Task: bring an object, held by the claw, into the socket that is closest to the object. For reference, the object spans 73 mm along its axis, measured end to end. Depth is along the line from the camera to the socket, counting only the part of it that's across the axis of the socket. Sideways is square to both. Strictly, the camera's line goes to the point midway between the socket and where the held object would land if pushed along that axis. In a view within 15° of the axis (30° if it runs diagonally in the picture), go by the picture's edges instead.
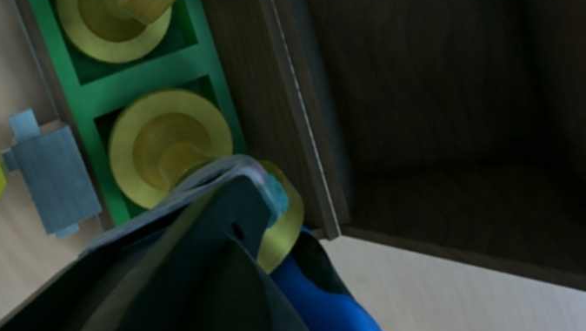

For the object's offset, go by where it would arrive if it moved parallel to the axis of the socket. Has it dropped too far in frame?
No
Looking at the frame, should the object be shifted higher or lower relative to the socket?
Lower
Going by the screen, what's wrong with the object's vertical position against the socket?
It's high
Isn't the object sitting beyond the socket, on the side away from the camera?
No
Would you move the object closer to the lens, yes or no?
No
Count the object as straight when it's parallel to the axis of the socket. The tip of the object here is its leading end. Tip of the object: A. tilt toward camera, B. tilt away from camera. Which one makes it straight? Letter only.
A
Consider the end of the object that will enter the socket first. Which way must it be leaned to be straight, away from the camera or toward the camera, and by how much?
Toward the camera, 4°
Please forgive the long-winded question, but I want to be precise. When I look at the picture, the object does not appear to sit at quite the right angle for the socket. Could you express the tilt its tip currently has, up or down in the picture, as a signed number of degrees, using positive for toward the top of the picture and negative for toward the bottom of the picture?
+8°
